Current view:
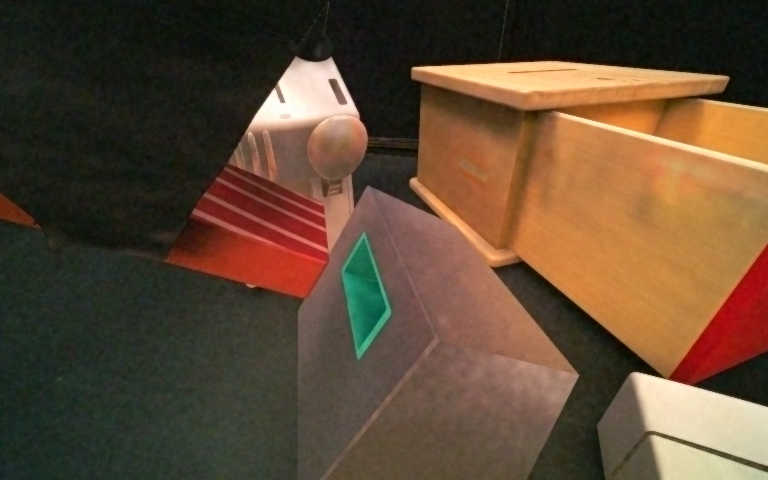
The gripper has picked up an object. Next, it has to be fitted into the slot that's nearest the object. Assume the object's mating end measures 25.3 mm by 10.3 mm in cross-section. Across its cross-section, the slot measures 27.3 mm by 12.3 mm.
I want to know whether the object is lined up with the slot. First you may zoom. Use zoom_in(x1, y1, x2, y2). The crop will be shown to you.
zoom_in(130, 130, 440, 440)
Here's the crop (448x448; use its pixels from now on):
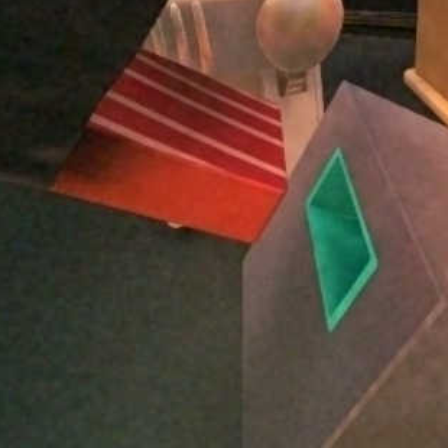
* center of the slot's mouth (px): (334, 227)
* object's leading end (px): (270, 167)
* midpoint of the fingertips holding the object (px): (4, 97)
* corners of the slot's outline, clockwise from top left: (338, 155), (371, 258), (329, 318), (308, 205)
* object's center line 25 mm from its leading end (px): (97, 108)
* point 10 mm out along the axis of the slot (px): (278, 210)
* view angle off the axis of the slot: 66°
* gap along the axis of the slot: 13.1 mm
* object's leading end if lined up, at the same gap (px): (260, 205)
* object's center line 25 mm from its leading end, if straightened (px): (97, 109)
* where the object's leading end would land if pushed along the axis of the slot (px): (343, 192)
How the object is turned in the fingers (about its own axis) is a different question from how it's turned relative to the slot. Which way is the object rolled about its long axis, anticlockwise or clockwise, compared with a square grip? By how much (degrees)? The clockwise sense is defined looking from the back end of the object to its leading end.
anticlockwise, 1°
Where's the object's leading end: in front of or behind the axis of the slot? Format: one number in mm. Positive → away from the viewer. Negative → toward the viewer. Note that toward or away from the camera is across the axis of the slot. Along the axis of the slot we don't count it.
1.1
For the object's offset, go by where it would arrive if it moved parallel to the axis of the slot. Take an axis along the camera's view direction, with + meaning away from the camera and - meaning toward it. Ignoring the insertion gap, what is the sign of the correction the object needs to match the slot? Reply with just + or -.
-
